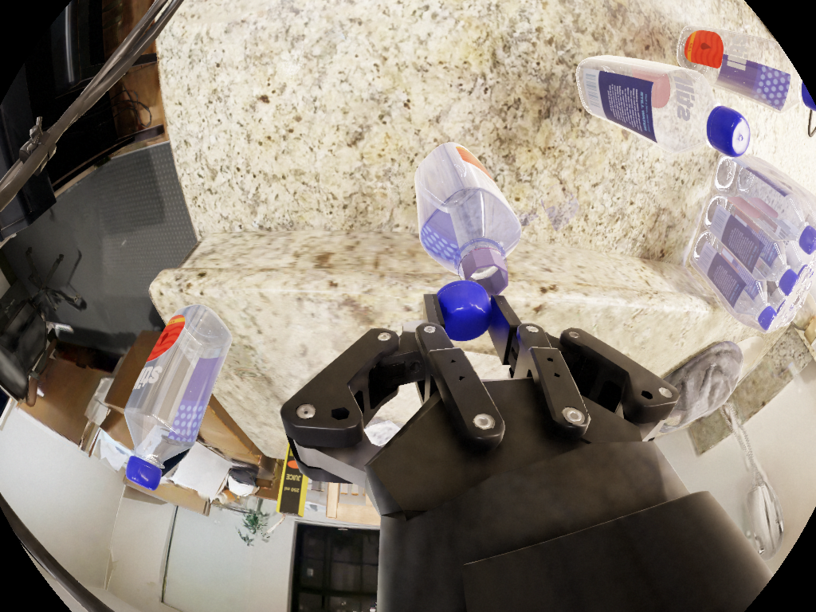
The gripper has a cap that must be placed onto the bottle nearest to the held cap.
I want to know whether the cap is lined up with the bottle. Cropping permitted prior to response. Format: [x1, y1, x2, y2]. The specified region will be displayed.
[410, 210, 570, 370]
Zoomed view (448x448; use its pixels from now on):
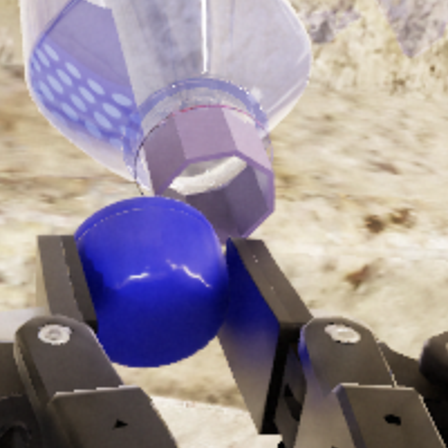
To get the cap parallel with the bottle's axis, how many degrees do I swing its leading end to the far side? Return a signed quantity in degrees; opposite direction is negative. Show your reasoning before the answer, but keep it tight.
If it were straight, the cap would be seen about 44° from end-on
It's seen about 44° from end-on
Its back end leans 44 - 44 = 0°
=> 0
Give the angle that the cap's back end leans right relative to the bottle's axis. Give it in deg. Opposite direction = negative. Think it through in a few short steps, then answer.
Leading end at (140, 251)
20 mm back along its center line: (154, 324)
If it were straight, that would be at (154, 324)
The difference has a component of 0.4 px right
At about 5.34 px/mm, that's 0.4 / 5.34 = 0.1 mm
Its back end leans asin(0.1 / 20) = 0° that way
=> 0
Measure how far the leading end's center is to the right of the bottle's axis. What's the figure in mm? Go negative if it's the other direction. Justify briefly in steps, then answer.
Leading end at (140, 251), bottle at (215, 202)
Gap along the axis ≈ 4.9 mm
Pushed straight on, it lands at (137, 235)
Its miss has a component of 84.1 px left
Scale that way ≈ 4.86 px/mm
Offset = 84.1 / 4.86 = 17.3 mm
=> -17.3
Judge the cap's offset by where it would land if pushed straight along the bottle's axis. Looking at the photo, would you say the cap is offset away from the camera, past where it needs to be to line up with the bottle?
Yes
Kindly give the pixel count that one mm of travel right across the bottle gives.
4.9
